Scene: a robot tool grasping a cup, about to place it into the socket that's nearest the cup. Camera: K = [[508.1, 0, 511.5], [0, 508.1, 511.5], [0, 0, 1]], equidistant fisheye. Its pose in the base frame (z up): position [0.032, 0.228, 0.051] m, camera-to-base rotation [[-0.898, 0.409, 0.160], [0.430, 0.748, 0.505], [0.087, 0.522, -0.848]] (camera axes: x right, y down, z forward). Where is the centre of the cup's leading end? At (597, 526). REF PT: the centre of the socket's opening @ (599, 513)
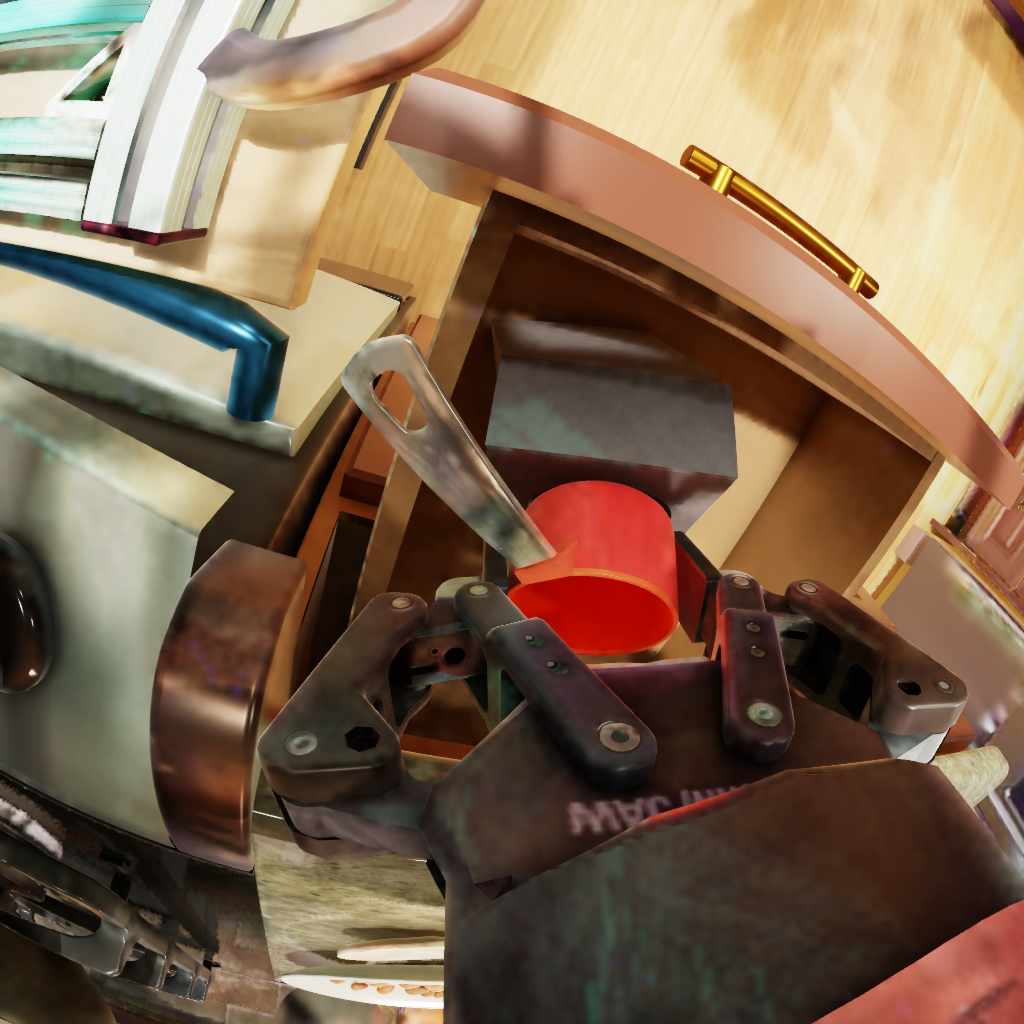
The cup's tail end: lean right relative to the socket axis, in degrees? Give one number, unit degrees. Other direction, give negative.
0

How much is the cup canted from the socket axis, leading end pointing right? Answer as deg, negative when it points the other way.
0

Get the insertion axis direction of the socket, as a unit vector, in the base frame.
[-0.45, -0.47, -0.76]

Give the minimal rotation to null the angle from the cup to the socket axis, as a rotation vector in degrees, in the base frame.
[-16, 7, 5]

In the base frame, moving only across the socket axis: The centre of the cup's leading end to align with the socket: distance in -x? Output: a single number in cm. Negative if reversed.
-0.3

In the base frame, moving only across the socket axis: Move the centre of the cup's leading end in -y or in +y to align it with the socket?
+y

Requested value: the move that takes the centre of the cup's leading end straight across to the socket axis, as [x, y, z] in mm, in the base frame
[2.6, 13.3, -9.7]

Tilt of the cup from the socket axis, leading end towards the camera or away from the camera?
away

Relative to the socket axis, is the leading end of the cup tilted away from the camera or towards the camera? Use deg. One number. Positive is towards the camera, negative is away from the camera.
-18

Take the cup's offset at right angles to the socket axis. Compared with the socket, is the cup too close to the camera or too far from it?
Too close

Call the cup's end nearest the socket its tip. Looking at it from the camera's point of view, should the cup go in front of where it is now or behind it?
behind
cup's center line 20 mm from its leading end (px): (593, 577)
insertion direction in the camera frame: [0.13, -0.93, 0.34]
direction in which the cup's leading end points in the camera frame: [0.17, -0.77, 0.61]
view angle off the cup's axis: 52 degrees
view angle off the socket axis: 69 degrees
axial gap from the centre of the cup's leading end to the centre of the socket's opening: 1.1 cm
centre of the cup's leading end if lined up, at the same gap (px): (597, 542)
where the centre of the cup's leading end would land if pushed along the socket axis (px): (600, 495)
